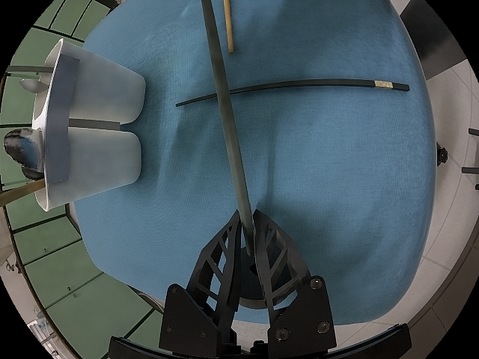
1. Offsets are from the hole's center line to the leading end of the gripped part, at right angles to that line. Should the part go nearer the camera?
Yes
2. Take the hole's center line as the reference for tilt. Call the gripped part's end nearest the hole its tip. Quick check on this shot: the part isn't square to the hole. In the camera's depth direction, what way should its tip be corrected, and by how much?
Away from the camera, 3.0°
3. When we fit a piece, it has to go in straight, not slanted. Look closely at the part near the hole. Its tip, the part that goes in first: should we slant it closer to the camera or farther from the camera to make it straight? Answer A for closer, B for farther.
B
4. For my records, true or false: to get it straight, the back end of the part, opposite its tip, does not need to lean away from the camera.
True
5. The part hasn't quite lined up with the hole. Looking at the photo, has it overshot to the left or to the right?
It has overshot to the left.
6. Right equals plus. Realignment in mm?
2.4 mm
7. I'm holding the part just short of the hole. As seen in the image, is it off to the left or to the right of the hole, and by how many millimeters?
To the left, 2.4 mm
